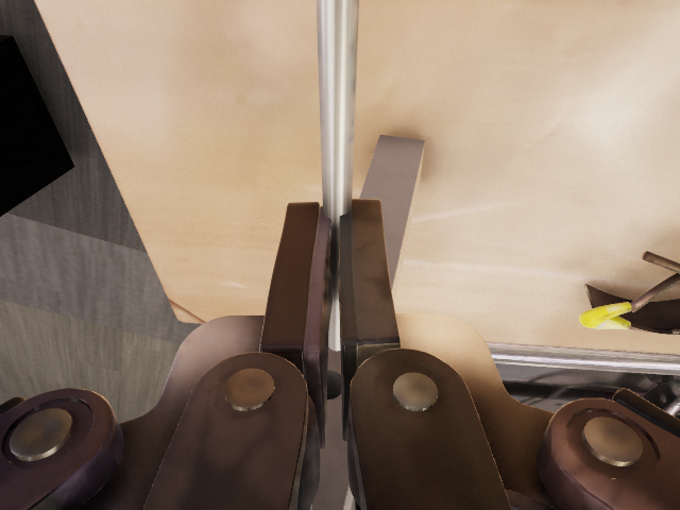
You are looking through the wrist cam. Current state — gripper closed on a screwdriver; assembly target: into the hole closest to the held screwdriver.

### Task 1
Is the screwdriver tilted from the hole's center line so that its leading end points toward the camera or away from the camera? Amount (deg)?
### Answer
Toward, 3°

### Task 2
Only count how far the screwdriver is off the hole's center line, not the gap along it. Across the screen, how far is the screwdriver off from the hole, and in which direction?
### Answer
2.8 mm to the right

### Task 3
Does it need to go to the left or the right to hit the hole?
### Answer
left

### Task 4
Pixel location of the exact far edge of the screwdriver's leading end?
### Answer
(336, 336)

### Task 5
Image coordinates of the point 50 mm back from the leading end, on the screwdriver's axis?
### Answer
(330, 158)

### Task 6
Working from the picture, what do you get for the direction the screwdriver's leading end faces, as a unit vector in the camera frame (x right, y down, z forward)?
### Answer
[0.02, 0.70, 0.71]

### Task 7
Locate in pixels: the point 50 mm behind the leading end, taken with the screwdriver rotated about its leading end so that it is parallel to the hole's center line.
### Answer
(328, 170)

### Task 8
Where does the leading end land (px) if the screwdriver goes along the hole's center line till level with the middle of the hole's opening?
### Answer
(339, 383)
